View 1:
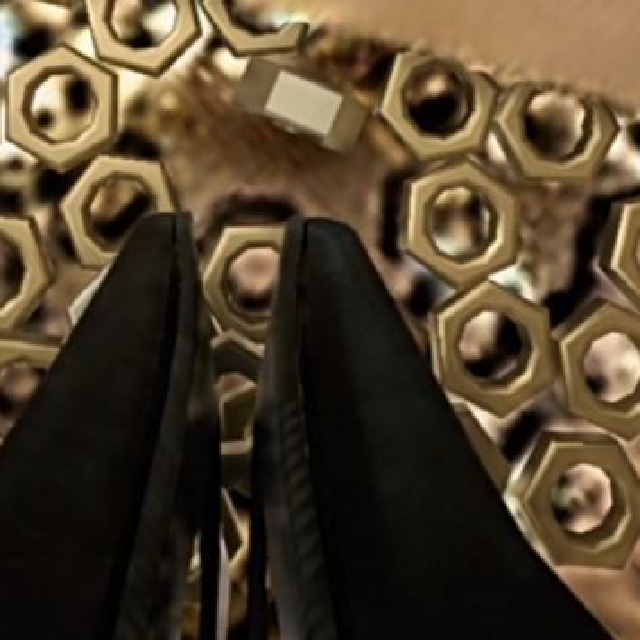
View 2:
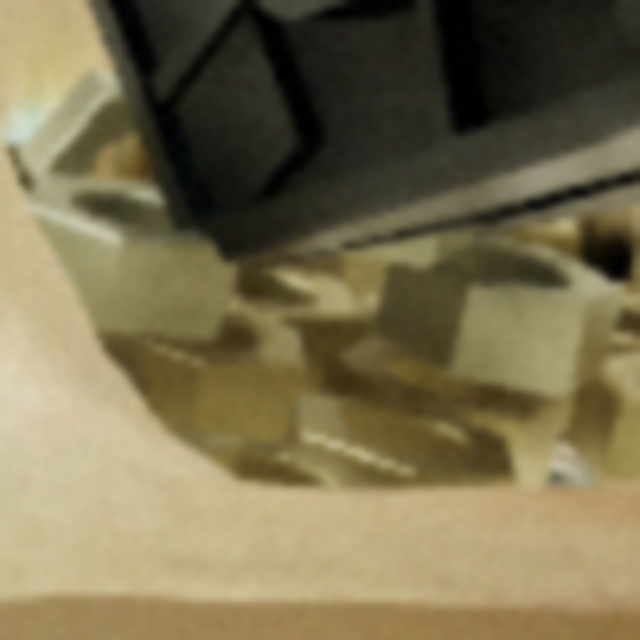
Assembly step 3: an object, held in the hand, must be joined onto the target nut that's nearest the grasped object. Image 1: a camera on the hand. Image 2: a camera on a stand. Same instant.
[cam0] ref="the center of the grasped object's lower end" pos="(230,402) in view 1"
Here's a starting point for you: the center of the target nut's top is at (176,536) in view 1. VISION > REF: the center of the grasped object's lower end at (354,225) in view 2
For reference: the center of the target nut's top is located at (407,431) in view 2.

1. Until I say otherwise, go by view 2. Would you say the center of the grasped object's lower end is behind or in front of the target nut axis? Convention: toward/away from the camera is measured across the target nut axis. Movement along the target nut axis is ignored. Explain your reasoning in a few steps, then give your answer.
View 2: leading end at (354,225), target nut at (407,431)
View 1: leading end at (230,402), target nut at (176,536)
Let g be the gap along the axis, d the offset away from view 2's camera, and s the offset to the right in view 2
s ≈ -3.6 mm
In view 2 it looks 7.0 mm out along the axis: 0.96 g + 0.28 d = 7.0
In view 1 it looks -8.0 mm out along the axis: 0.21 g - 0.76 d + 0.61 s = -8.0
Solving: g = 4.7 mm, d = 8.9 mm
So: Behind

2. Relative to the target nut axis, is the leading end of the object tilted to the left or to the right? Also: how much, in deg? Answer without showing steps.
1 degree left

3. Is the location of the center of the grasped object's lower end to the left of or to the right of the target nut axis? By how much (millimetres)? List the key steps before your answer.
Leading end at (354,225), target nut at (407,431)
Gap along the axis ≈ 4.7 mm
Pushed straight on, it lands at (326,344)
Its miss has a component of 98.8 px to the left
Scale that way ≈ 27.37 px/mm
Offset = 98.8 / 27.37 = 3.6 mm
So: 3.6 mm left
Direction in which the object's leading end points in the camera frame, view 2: [-0.25, 0.91, 0.33]
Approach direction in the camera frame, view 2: [-0.24, 0.93, 0.28]
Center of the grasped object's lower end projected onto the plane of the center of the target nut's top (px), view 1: (228,391)
